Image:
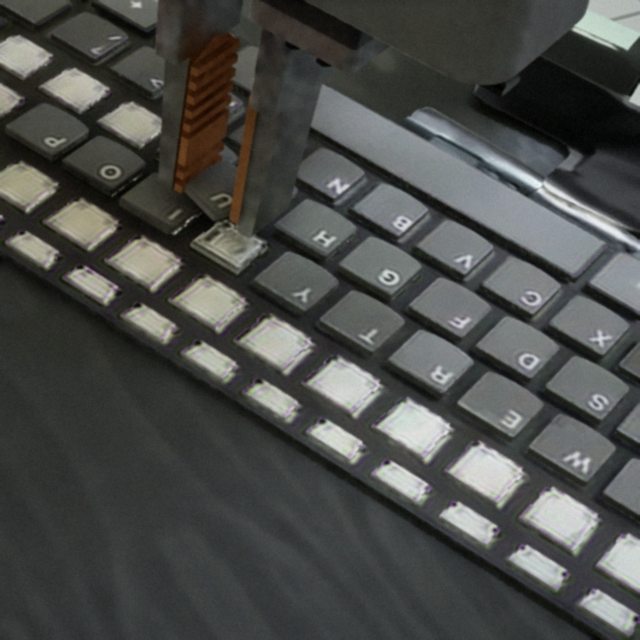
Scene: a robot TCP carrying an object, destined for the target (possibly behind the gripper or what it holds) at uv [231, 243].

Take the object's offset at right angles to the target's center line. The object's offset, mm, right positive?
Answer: -4.2 mm
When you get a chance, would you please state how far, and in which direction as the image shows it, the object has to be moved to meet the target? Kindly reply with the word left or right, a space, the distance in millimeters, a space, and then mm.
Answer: right 4.2 mm
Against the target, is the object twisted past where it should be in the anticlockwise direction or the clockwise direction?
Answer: clockwise
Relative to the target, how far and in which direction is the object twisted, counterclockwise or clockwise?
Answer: It's twisted 17.8° clockwise.
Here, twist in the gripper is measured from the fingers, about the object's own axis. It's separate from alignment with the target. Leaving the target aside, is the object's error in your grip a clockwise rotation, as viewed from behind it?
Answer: Yes
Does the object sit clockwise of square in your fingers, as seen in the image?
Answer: Yes
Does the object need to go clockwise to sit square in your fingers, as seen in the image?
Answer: No
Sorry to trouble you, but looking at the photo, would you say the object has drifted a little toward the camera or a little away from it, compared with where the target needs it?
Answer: away
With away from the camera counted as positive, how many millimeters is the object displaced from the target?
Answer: 8.2 mm
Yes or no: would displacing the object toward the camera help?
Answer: Yes
